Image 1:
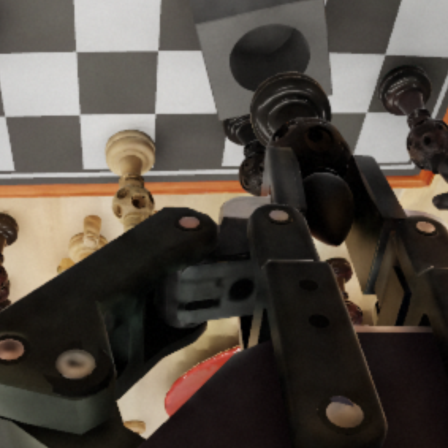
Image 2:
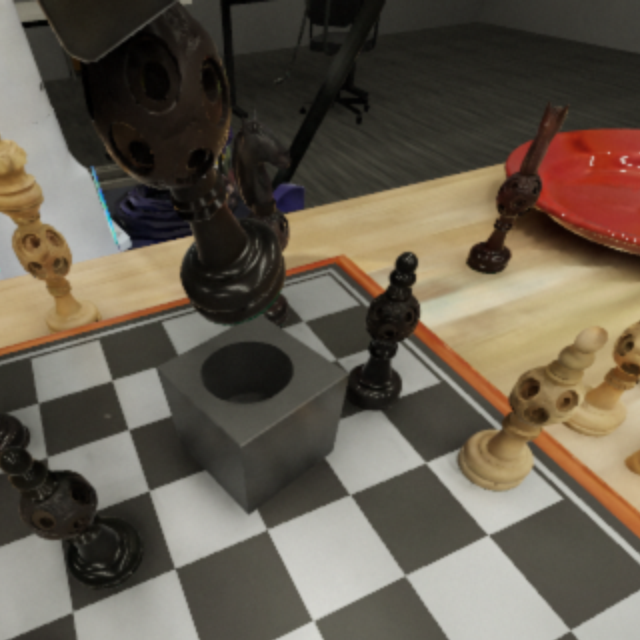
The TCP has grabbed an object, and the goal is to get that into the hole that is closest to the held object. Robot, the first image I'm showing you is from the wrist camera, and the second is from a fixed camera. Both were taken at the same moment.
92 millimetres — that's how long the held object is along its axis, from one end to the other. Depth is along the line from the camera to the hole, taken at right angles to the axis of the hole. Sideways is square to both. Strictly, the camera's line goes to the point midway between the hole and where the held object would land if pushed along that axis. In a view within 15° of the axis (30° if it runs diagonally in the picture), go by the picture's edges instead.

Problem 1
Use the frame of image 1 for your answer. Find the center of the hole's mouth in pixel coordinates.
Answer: (270, 59)
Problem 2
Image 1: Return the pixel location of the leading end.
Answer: (288, 108)
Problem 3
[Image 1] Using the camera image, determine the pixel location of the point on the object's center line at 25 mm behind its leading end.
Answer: (297, 135)
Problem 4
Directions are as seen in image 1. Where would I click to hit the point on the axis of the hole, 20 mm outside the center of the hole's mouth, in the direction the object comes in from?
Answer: (280, 90)
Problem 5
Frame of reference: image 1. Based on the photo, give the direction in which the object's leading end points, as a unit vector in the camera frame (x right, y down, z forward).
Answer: [0.02, -0.42, 0.91]
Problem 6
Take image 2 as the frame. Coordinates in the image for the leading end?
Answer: (238, 286)
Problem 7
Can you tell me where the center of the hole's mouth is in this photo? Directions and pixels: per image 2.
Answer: (246, 370)
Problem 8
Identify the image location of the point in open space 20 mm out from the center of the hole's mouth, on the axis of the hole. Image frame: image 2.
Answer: (243, 321)
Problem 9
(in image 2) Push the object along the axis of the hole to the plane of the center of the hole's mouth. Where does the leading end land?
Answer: (245, 370)
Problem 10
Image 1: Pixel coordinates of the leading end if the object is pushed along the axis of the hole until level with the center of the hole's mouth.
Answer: (271, 58)
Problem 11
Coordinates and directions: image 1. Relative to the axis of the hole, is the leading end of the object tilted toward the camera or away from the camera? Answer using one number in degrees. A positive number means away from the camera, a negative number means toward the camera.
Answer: 20
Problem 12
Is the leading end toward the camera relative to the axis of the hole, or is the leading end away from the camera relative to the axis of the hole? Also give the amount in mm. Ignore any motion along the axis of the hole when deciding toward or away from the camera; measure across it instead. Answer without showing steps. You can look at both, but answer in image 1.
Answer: 0 mm
